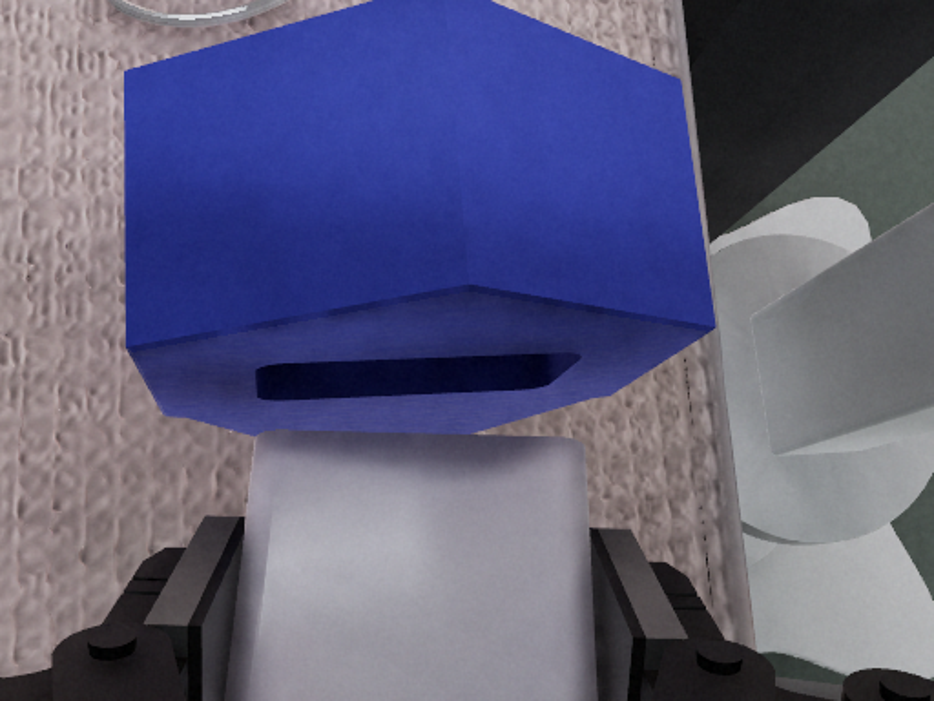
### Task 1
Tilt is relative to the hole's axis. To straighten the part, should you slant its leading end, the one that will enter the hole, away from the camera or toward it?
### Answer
toward

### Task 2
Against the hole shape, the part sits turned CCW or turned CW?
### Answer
CCW

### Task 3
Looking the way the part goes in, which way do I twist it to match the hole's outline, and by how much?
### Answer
Clockwise, 8°

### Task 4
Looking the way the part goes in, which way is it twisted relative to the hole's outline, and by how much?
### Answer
Counterclockwise, 8°

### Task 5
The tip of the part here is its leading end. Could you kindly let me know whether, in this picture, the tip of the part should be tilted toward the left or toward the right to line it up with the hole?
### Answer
The tip should be tilted toward the left.

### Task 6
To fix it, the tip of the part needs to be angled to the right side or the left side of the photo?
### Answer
It needs to be angled to the left side.

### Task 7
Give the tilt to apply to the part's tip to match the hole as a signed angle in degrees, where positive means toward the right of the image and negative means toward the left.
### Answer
-6°
